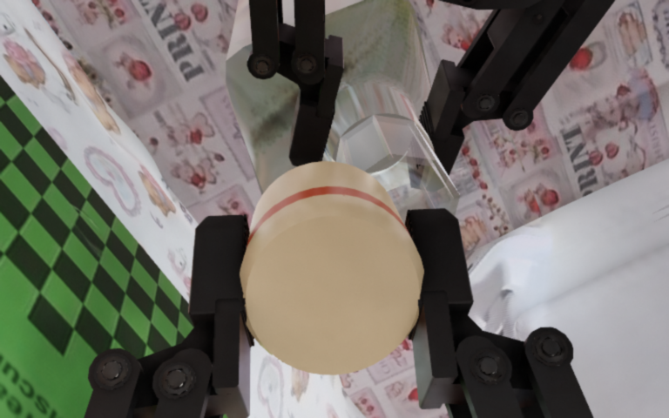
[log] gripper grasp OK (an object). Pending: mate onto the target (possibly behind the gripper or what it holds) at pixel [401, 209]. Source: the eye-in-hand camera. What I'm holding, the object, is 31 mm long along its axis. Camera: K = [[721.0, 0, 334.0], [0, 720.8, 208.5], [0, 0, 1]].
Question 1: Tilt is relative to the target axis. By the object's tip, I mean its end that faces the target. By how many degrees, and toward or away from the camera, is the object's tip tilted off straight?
6 degrees, away from the camera.

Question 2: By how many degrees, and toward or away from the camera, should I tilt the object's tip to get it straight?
6 degrees, toward the camera.

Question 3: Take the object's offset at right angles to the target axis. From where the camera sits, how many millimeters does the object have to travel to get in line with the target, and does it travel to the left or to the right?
16.1 mm, to the right
